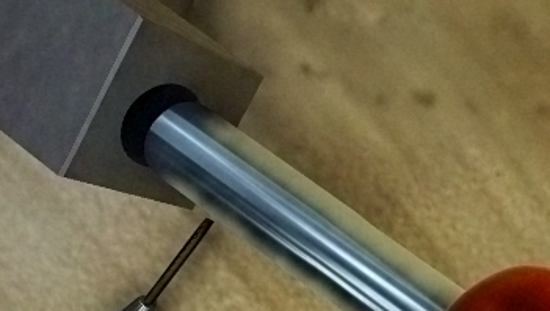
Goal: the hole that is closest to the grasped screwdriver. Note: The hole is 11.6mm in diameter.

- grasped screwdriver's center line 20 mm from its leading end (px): [290, 219]
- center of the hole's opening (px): [163, 126]
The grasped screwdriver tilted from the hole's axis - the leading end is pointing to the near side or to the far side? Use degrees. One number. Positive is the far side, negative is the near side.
1
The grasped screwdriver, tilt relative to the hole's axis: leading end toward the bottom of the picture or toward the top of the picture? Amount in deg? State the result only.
1° down
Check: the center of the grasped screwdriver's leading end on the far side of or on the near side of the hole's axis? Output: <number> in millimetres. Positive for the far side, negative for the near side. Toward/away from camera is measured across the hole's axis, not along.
2.2
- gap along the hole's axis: 1.2 mm
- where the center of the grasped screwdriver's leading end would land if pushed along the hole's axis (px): [173, 134]
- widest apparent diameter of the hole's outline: 91 px
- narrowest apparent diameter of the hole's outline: 73 px
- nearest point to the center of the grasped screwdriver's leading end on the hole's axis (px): [169, 131]
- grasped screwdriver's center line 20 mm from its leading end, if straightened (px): [290, 222]
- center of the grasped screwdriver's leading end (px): [179, 139]
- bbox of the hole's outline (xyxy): [120, 84, 202, 167]
